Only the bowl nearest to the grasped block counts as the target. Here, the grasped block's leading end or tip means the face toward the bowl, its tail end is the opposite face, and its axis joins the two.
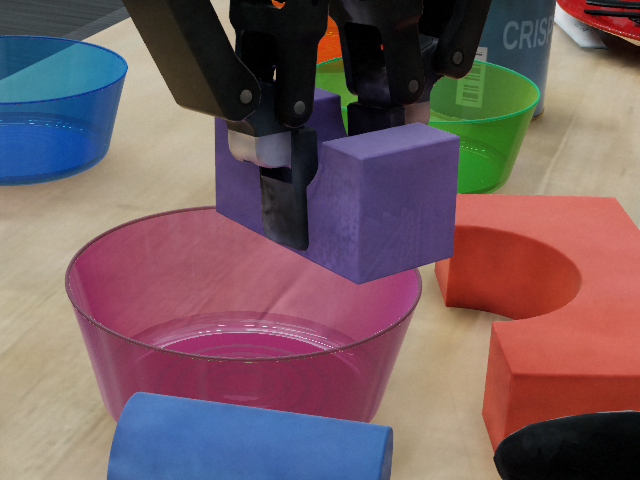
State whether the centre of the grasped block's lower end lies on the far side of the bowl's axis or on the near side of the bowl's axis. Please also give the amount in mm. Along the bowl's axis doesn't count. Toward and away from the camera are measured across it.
19 mm to the near side

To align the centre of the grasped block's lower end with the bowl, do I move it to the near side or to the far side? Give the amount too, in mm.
19 mm to the far side

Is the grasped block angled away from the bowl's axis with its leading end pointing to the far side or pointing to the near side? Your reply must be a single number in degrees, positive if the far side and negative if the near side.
-2
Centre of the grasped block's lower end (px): (329, 234)
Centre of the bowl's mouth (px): (245, 272)
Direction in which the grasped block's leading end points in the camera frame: [-0.02, 0.93, 0.37]
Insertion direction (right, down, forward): [-0.04, 0.91, 0.41]
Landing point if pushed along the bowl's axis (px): (325, 301)
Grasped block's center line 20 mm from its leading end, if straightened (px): (332, 175)
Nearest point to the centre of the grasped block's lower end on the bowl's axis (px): (246, 207)
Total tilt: 3°
